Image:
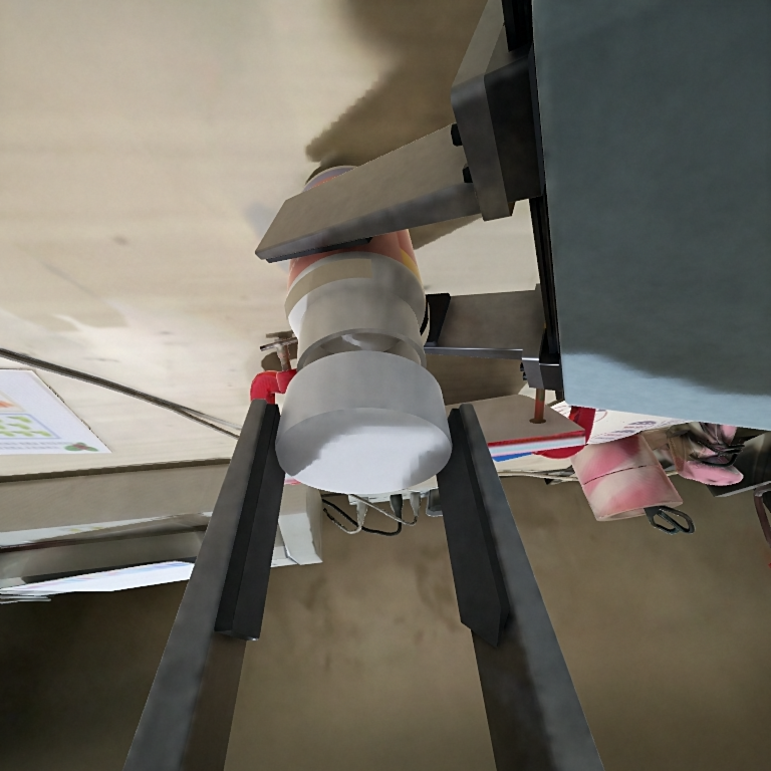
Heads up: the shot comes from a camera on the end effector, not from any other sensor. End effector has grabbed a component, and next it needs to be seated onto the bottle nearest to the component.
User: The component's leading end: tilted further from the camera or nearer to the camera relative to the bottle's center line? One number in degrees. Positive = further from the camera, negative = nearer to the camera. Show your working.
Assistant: If it were straight, the component would be seen about 60° from end-on
It's seen about 53° from end-on
Its back end leans 60 - 53 = 7° nearer to the camera, so its leading end points further from the camera
Answer: +7

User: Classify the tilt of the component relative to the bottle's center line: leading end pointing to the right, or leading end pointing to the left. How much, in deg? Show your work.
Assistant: Leading end at (364, 407)
10 mm back along its center line: (364, 432)
If it were straight, that would be at (367, 434)
The difference has a component of 2.4 px to the left
At about 3.13 px/mm, that's 2.4 / 3.13 = 0.8 mm
Its back end leans asin(0.8 / 10) = 5° that way, so its leading end points to the right
Answer: right, 5°
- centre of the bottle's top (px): (363, 373)
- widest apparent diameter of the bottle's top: 130 px
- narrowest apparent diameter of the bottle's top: 78 px
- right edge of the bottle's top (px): (426, 367)
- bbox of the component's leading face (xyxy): [284, 350, 442, 446]
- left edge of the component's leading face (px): (287, 410)
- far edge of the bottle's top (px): (366, 406)
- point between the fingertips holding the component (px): (364, 430)
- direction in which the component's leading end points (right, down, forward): [-0.04, -0.75, 0.66]
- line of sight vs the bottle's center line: 54°
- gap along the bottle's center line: 13.9 mm
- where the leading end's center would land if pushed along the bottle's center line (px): (361, 374)
